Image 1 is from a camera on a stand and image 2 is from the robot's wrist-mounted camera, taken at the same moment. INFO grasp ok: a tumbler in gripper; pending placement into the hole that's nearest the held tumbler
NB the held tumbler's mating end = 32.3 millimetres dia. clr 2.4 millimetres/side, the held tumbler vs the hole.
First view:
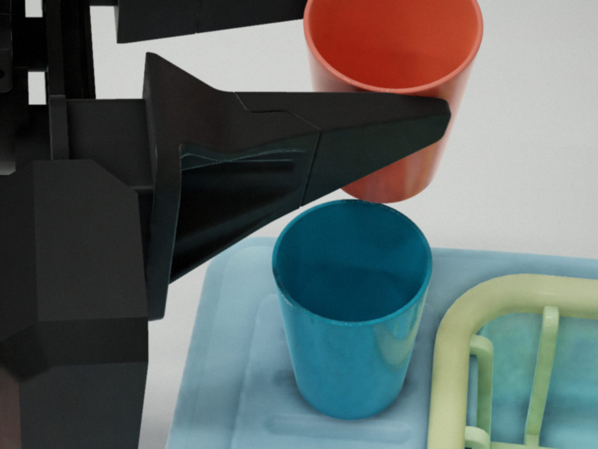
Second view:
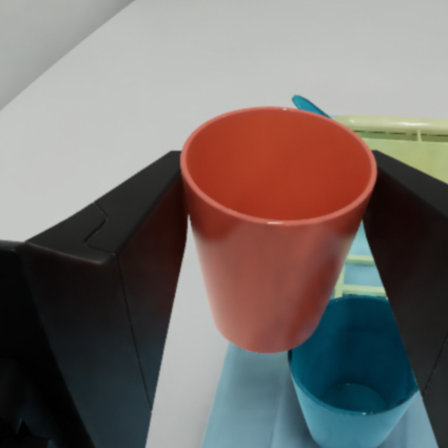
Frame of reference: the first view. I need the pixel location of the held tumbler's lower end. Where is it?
[381, 155]

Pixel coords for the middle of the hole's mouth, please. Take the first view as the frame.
[352, 259]

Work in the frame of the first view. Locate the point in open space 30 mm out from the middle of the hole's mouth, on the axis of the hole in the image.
[353, 181]

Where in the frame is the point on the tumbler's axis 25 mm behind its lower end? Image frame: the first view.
[386, 96]

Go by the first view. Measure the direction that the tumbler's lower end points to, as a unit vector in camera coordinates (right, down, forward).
[0.00, 0.53, 0.85]

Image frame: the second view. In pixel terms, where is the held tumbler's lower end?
[265, 308]

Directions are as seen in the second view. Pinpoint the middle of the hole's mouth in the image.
[360, 350]

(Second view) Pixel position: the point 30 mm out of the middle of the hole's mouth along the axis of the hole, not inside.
[368, 287]

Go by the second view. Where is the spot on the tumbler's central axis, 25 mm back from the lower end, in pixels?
[271, 248]

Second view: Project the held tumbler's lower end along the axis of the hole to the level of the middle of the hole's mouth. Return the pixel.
[268, 327]

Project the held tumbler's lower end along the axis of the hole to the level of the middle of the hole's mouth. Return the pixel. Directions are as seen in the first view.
[380, 181]

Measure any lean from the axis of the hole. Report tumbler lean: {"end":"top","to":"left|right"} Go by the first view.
{"end":"top","to":"right"}

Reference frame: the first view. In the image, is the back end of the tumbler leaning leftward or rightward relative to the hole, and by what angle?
Rightward, 2°

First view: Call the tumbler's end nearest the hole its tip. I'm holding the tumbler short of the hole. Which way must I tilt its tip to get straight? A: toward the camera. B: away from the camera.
A

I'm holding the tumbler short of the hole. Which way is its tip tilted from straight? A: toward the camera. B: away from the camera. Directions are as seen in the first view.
B

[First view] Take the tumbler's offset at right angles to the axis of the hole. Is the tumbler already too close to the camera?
No
